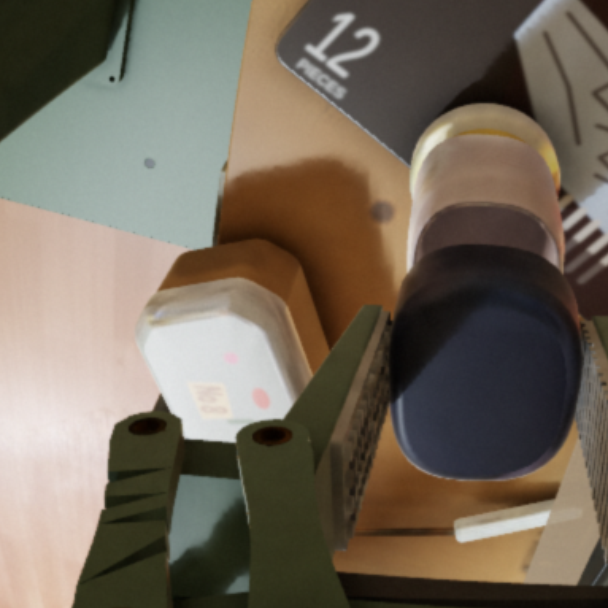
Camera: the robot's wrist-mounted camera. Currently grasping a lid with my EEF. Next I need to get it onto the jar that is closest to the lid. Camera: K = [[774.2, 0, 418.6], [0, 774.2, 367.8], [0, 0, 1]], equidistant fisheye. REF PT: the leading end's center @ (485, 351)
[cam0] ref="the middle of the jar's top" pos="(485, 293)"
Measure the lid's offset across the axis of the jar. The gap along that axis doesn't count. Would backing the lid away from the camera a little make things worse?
Yes
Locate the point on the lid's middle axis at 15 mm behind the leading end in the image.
(485, 391)
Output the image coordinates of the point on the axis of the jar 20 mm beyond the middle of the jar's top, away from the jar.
(486, 338)
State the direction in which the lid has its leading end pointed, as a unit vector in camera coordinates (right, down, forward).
[0.07, -0.63, 0.77]
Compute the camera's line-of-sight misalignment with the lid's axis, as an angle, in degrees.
38 degrees
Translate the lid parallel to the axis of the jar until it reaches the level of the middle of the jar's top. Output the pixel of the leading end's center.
(484, 306)
